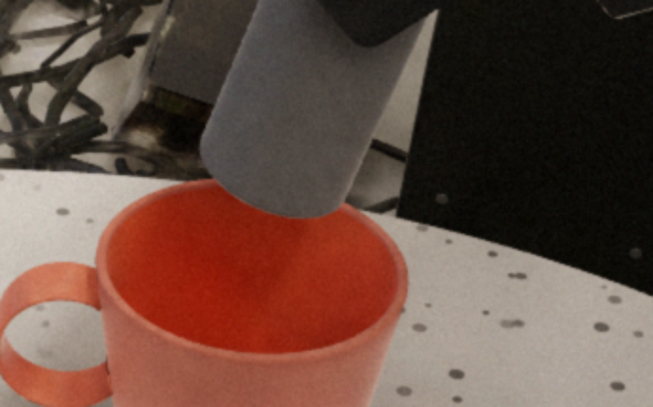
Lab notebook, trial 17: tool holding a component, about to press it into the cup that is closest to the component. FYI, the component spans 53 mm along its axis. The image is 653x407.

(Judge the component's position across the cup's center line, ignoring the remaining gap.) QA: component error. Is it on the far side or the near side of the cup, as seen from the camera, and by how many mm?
Near side, 1.8 mm

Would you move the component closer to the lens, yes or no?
No

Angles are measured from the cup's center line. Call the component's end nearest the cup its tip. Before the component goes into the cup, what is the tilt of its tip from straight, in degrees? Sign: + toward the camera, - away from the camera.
+2°

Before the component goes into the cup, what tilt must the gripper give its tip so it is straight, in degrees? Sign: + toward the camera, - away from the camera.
-2°

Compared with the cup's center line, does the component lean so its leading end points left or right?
left

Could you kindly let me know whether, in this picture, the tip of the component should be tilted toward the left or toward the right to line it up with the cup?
The tip should be tilted toward the right.
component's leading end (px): [268, 177]
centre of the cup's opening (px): [252, 264]
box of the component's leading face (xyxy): [197, 132, 340, 224]
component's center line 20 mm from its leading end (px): [308, 87]
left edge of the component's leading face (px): [197, 153]
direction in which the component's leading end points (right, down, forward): [-0.33, 0.81, 0.48]
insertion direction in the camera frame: [-0.07, 0.85, 0.52]
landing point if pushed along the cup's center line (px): [259, 270]
